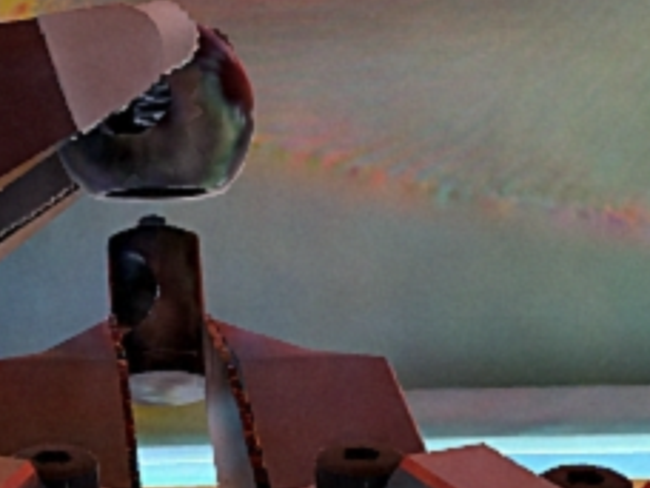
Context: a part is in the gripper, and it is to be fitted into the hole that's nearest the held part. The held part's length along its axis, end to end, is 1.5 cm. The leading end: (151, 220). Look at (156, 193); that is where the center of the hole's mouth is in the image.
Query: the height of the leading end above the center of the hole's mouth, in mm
2.0
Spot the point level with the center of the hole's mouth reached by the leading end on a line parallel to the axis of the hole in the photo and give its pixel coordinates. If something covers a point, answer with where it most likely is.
(150, 197)
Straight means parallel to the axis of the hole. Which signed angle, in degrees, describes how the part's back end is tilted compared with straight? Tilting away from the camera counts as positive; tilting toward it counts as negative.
-16°
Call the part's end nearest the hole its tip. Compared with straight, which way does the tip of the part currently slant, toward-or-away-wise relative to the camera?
Away from the camera
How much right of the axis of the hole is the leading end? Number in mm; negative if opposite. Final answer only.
-0.5
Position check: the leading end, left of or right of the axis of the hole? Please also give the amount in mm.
0.5 mm left
